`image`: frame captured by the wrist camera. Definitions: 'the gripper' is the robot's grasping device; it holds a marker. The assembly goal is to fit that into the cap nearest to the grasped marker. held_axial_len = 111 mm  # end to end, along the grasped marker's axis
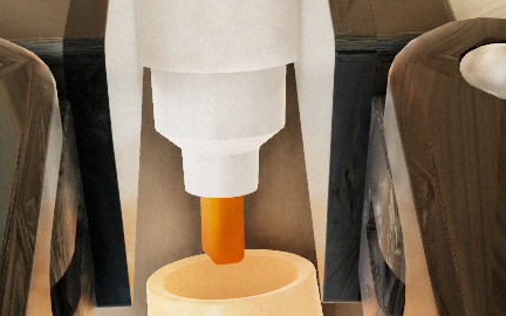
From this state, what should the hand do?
Swing the marker's rear end 4° to the left and 3° further from the camera, pivoting on its leading end. Move the marker 3.0 mm nearer to the camera. Then push it straight in.

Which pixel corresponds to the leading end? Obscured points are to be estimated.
(223, 258)

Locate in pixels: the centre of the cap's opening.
(230, 273)

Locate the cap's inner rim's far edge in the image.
(228, 254)

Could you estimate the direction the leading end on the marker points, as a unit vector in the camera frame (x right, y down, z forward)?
[0.03, 0.97, 0.23]

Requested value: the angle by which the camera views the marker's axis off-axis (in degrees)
70°

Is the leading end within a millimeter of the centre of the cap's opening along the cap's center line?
yes

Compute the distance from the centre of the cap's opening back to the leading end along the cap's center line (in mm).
0.7 mm

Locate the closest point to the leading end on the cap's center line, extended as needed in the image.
(229, 266)

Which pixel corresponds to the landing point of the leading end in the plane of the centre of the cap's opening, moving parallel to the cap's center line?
(223, 264)

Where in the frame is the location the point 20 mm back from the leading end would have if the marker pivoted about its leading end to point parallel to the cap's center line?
(203, 49)
